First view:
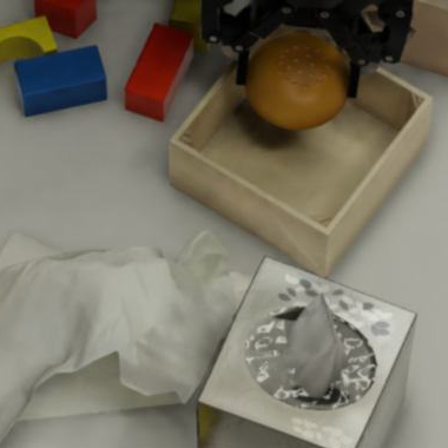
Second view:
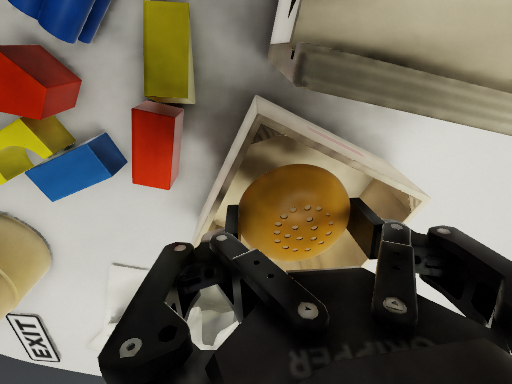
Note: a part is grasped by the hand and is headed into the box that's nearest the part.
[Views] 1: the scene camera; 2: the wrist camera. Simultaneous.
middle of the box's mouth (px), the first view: [302, 119]
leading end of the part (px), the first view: [296, 83]
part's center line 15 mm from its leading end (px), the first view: [298, 72]
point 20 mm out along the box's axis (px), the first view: [303, 104]
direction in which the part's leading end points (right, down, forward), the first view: [-0.06, 0.42, 0.90]
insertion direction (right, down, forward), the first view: [-0.02, 0.47, 0.88]
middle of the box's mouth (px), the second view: [299, 234]
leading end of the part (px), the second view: [292, 213]
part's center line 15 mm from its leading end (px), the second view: [297, 228]
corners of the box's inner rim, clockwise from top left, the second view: [262, 123], [421, 201], [323, 307], [192, 263]
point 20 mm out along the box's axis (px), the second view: [303, 253]
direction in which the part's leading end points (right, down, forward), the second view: [-0.06, -0.53, 0.84]
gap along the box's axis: 7.5 mm
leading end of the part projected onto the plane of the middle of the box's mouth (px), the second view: [291, 207]
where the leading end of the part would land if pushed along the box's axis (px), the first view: [296, 88]
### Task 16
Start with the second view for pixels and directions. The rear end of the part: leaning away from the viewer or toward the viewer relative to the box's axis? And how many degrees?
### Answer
4° away
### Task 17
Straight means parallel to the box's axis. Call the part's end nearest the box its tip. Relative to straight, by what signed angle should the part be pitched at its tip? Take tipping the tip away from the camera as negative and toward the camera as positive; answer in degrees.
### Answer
-4°
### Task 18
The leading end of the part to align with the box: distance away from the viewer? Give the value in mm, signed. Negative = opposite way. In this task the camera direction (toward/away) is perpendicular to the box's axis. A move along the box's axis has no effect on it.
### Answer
24.7
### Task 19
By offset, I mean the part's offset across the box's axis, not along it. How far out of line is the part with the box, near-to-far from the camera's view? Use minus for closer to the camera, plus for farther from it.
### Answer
-24.7 mm
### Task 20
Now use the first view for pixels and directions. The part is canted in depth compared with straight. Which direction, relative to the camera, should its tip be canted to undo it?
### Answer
Toward the camera
